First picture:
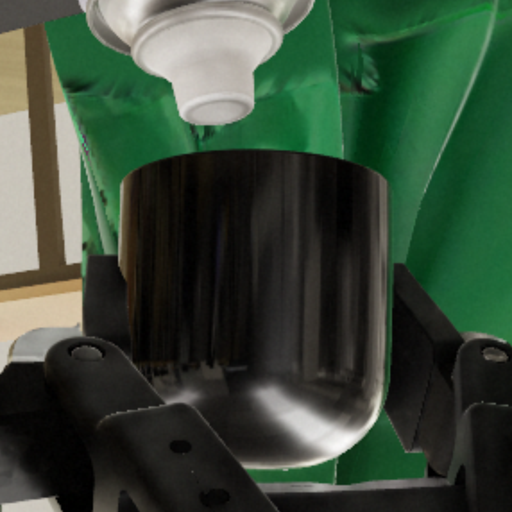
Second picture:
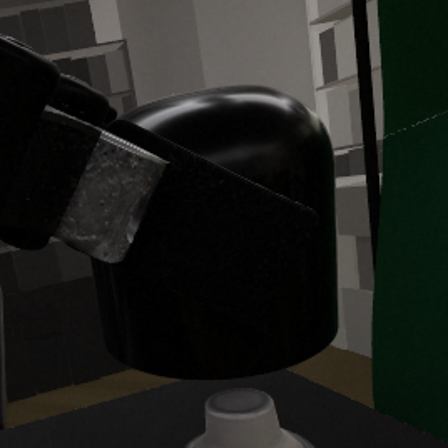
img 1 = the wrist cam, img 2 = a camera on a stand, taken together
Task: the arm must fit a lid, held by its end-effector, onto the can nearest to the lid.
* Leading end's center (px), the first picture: (256, 192)
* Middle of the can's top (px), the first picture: (217, 112)
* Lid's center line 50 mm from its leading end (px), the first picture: (248, 451)
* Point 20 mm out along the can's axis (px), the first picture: (230, 206)
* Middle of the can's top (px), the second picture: (237, 400)
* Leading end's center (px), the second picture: (212, 323)
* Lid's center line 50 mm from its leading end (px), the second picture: (192, 107)
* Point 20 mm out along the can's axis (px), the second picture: (226, 320)
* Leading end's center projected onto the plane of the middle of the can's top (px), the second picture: (223, 392)
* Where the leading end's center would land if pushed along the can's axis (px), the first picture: (244, 106)
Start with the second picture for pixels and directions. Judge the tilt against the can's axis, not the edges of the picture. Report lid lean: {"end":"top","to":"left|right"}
{"end":"top","to":"right"}
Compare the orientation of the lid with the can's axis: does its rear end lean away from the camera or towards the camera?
Towards
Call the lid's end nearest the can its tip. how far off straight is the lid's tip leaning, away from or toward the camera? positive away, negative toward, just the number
+8°
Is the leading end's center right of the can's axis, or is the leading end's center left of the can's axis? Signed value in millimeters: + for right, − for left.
-3
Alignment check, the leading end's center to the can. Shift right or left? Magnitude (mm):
Right, 3 mm
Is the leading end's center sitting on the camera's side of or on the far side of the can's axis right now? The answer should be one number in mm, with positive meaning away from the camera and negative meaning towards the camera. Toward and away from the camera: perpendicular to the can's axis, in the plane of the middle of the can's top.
5
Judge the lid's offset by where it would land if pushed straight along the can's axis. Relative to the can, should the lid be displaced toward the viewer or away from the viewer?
Toward the viewer
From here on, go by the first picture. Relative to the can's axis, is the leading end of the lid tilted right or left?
Right
